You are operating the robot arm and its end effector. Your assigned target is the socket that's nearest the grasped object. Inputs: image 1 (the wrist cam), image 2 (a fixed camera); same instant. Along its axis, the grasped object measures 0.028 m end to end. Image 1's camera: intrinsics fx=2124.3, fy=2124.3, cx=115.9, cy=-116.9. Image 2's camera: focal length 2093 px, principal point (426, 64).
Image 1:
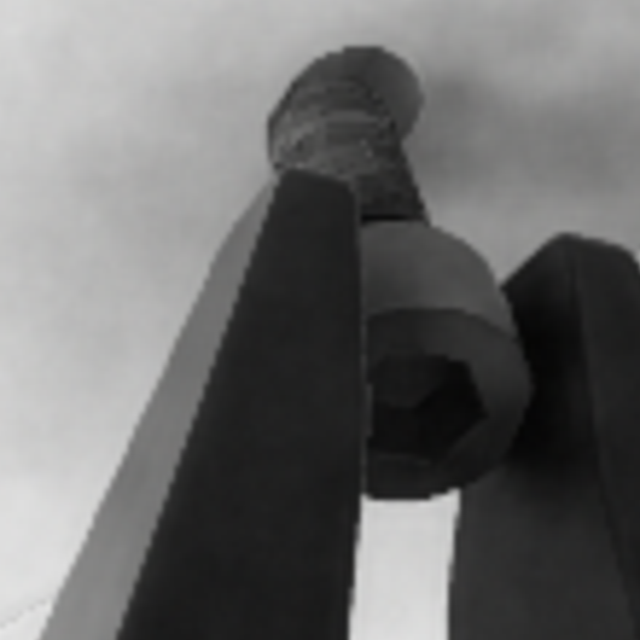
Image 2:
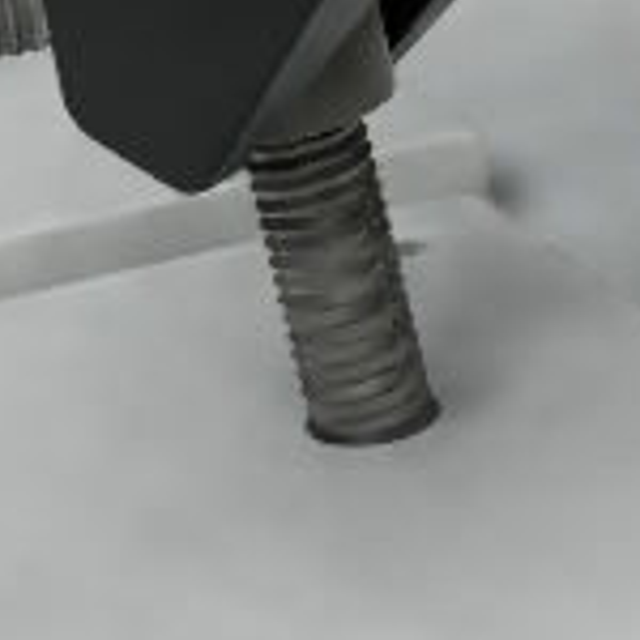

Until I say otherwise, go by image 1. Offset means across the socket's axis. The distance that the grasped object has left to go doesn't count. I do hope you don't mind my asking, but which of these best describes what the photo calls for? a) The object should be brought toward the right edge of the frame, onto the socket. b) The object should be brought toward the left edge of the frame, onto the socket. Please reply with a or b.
a

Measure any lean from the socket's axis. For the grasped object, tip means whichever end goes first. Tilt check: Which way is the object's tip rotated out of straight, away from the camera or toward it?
The tip is rotated 6° away from the camera.
